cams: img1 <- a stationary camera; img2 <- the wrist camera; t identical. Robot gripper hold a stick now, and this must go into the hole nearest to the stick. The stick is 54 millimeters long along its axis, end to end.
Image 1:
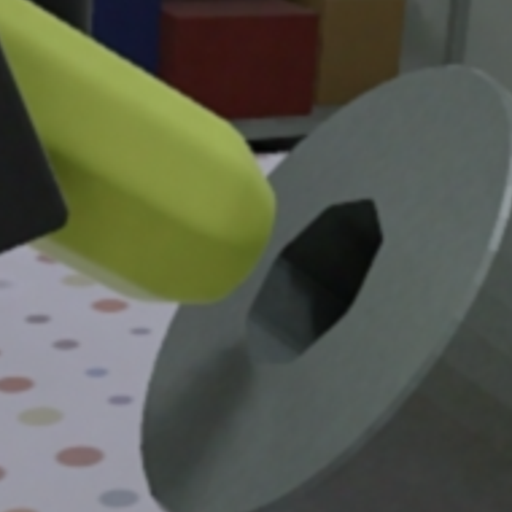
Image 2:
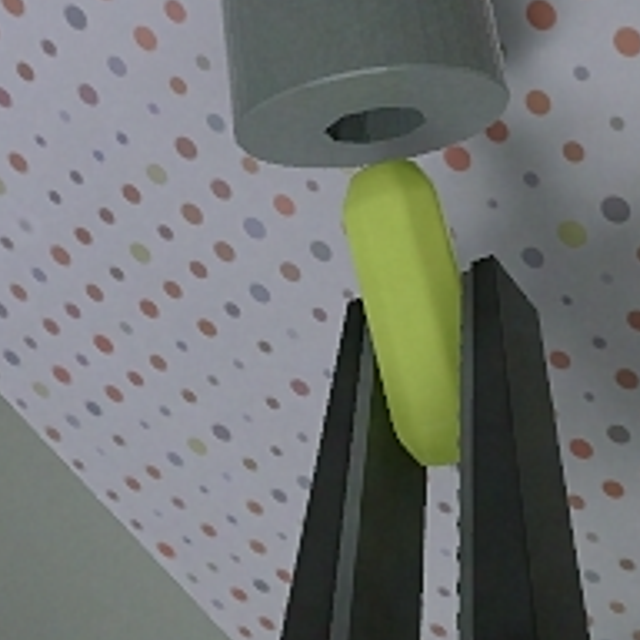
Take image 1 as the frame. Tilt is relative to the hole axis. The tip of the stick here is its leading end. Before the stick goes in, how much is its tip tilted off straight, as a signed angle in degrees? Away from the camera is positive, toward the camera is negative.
+3°
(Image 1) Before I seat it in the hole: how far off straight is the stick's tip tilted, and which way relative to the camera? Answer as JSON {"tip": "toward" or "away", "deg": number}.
{"tip": "away", "deg": 3}
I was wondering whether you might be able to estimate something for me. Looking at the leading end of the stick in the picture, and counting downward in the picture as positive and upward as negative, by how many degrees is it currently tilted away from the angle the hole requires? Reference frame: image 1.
-6°
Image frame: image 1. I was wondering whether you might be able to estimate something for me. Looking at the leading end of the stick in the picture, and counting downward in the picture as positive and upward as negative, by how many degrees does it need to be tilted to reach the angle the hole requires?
+6°
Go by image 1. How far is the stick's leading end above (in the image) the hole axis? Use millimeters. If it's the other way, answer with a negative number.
-1.4
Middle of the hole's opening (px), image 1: [311, 280]
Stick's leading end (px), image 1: [239, 246]
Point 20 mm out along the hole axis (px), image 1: [156, 166]
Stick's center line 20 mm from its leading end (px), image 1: [67, 148]
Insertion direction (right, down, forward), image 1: [0.73, 0.56, 0.40]
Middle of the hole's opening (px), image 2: [376, 126]
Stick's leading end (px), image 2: [382, 167]
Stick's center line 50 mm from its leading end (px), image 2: [452, 436]
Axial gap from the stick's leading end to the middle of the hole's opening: 7.9 mm
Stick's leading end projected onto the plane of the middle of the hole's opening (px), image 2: [376, 129]
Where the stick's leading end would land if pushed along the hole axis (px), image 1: [298, 289]
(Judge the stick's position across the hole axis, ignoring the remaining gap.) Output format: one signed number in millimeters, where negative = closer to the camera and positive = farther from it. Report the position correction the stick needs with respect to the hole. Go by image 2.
-1.8
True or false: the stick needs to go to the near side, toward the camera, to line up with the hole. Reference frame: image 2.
True
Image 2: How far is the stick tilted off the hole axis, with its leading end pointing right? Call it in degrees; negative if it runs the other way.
-6
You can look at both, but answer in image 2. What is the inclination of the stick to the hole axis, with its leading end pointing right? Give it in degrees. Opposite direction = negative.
-6
